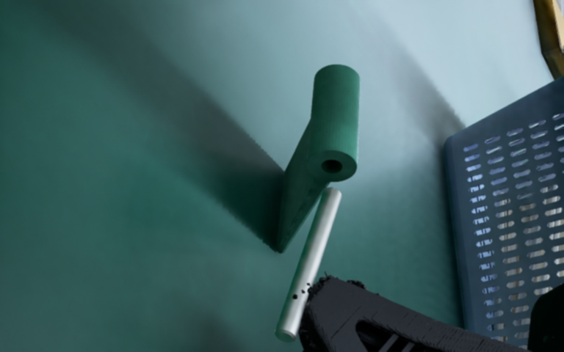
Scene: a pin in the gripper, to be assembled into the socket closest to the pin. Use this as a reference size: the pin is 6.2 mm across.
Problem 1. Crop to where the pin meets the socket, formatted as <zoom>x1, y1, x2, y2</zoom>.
<zoom>250, 130, 420, 300</zoom>
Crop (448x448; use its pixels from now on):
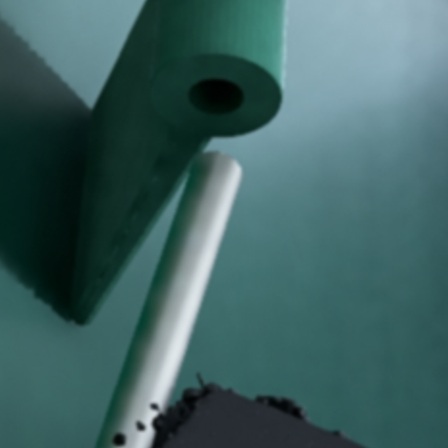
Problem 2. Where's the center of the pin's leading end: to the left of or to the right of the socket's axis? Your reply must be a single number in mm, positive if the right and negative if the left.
0.8
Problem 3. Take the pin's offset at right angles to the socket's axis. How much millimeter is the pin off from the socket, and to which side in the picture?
0.8 mm to the right
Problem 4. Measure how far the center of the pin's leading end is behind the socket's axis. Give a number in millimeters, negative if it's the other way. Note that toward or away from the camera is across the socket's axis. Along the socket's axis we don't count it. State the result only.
4.0
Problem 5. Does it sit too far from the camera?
Yes.
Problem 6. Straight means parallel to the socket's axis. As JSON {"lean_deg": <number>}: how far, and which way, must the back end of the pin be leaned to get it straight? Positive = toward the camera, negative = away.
{"lean_deg": -3}
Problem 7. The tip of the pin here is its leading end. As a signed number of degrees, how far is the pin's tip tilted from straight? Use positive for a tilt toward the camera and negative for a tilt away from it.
-3°
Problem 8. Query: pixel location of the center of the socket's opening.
(216, 96)
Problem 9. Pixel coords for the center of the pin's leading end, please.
(218, 165)
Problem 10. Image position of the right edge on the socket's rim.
(244, 98)
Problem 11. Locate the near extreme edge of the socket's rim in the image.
(217, 78)
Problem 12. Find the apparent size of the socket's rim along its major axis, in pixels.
57
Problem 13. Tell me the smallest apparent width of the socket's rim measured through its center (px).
35
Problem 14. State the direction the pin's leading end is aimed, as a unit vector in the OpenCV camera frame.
[0.28, -0.72, 0.64]
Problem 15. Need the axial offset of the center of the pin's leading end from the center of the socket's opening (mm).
7.5
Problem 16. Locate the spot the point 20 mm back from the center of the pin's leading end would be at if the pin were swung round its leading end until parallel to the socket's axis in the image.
(210, 301)
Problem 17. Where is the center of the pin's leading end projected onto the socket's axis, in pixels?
(213, 144)
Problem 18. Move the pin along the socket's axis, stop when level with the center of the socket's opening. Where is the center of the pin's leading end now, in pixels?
(221, 117)
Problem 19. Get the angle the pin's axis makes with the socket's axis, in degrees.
12
